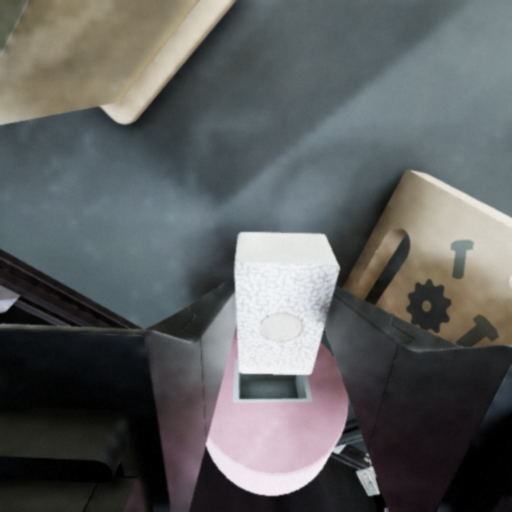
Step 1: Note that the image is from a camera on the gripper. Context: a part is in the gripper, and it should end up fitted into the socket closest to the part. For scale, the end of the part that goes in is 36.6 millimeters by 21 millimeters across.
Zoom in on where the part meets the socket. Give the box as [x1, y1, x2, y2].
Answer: [170, 190, 400, 420]
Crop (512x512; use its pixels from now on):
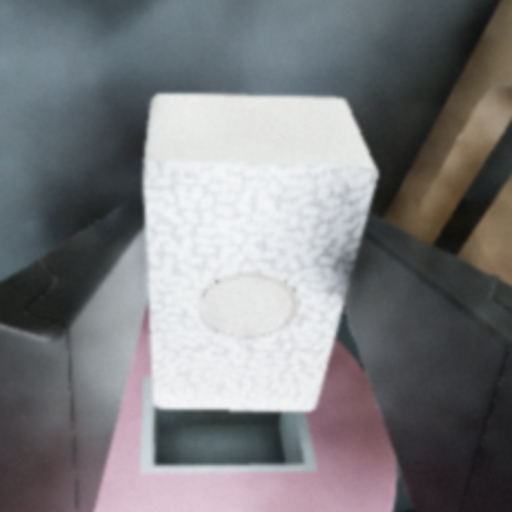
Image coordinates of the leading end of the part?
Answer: [231, 368]
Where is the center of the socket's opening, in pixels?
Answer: [225, 420]
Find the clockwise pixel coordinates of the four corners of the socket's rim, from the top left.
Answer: [153, 381], [289, 381], [304, 464], [150, 466]
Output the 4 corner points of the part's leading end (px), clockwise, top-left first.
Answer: [158, 329], [300, 333], [313, 413], [152, 409]
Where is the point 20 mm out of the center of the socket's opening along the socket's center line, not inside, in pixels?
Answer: [230, 376]
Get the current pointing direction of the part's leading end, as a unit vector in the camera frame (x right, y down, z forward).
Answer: [-0.02, 0.81, 0.58]
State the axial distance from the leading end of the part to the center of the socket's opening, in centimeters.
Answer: 1.96
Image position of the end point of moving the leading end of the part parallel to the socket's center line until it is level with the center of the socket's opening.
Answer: [226, 412]
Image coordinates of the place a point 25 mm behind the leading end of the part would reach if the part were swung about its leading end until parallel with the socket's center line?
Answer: [239, 301]
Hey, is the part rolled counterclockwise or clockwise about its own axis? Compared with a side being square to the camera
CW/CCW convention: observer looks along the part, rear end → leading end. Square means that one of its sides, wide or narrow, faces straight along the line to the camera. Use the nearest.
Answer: Counterclockwise
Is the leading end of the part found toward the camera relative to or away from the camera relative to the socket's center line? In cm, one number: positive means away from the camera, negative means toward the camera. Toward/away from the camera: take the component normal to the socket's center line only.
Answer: 0.23
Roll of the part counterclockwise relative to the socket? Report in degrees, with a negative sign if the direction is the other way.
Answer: -2
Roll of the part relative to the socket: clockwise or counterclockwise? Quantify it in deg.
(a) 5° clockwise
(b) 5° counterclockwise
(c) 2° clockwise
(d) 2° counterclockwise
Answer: c
